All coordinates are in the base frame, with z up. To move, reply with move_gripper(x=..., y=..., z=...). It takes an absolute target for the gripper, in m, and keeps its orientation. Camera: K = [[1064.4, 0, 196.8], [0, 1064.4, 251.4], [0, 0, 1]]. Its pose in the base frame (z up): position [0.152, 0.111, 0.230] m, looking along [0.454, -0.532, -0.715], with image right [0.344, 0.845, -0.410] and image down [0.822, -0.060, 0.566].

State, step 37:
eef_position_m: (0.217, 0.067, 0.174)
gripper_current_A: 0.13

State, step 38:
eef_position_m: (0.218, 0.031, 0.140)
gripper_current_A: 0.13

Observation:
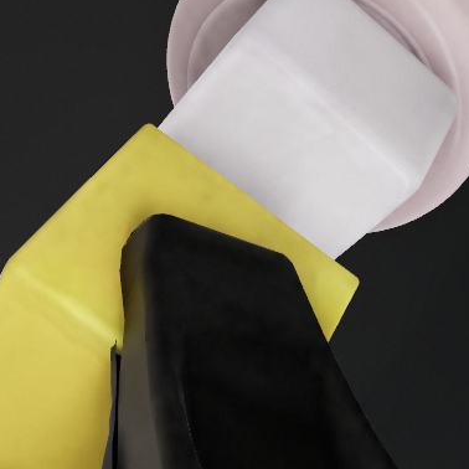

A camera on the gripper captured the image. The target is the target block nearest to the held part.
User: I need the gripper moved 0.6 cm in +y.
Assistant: move_gripper(x=0.218, y=0.037, z=0.140)
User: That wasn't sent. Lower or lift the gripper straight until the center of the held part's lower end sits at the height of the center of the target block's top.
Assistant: move_gripper(x=0.218, y=0.031, z=0.126)
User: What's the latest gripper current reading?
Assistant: 0.13 A
